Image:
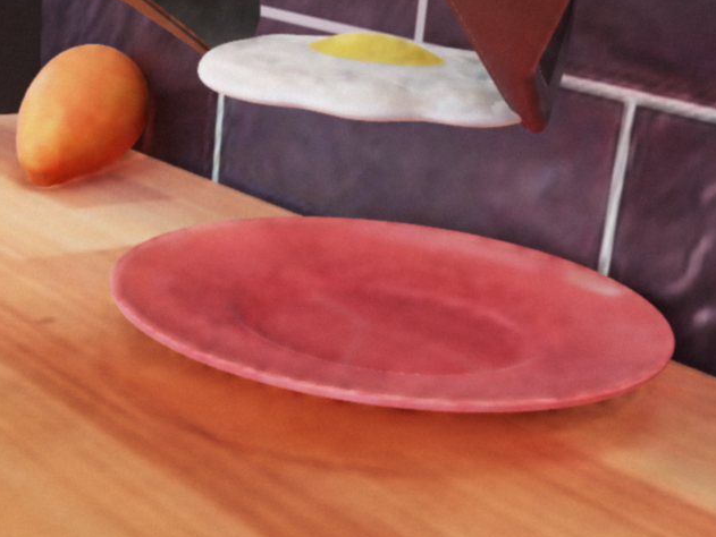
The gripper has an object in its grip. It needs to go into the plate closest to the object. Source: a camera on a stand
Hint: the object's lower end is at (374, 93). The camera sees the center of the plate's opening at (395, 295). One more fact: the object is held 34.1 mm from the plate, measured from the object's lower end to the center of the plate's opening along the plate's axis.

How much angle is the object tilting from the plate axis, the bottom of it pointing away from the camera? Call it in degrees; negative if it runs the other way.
1.2
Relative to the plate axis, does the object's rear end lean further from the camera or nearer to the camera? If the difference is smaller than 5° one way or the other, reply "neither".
neither
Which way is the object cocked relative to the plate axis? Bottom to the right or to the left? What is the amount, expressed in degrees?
0.1° right
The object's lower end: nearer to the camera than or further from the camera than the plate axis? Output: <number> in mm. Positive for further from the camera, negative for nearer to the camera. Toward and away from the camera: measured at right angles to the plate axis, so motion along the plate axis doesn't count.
4
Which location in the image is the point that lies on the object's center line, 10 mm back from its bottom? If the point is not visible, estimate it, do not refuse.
(380, 34)
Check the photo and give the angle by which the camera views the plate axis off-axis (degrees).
72.1
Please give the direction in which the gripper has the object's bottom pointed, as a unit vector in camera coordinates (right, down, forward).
[-0.09, 0.95, 0.31]
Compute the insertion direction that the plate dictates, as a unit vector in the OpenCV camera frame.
[-0.10, 0.95, 0.29]
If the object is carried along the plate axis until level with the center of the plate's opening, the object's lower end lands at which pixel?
(354, 284)
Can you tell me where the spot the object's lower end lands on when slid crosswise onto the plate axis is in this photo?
(418, 101)
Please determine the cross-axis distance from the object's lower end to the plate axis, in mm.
8
